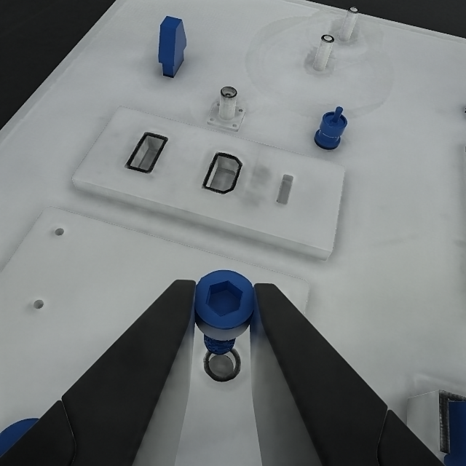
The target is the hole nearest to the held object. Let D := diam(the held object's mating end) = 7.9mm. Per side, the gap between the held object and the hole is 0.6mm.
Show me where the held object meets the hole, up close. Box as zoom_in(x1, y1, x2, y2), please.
zoom_in(150, 290, 280, 420)
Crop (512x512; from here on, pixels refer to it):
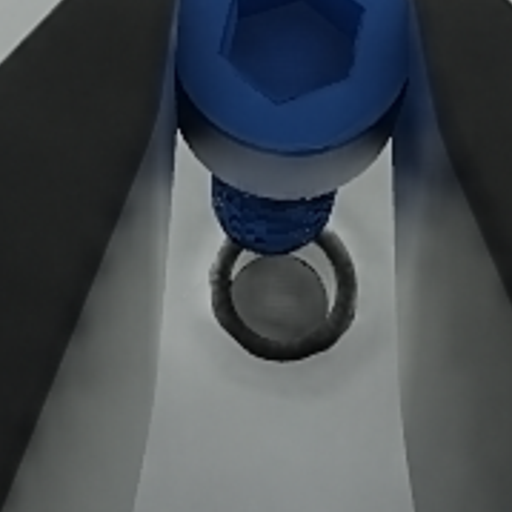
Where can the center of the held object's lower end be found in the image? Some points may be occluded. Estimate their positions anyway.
(273, 195)
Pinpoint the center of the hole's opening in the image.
(283, 284)
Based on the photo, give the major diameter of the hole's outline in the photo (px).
111 px
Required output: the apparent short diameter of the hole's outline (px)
106 px
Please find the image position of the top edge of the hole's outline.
(284, 229)
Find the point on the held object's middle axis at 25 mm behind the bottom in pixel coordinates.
(290, 51)
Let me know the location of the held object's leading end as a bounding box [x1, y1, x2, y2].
[212, 136, 333, 257]
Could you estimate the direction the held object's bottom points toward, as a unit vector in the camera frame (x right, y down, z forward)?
[-0.07, 0.54, 0.84]
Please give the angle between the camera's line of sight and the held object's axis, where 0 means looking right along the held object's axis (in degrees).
16 degrees
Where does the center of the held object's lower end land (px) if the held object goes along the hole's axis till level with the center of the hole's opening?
(249, 304)
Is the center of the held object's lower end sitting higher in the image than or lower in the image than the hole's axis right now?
Lower
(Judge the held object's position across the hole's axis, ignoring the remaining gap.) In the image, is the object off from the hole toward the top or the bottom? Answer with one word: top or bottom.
bottom
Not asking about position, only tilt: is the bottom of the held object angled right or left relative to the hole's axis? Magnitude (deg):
Right, 1 degree
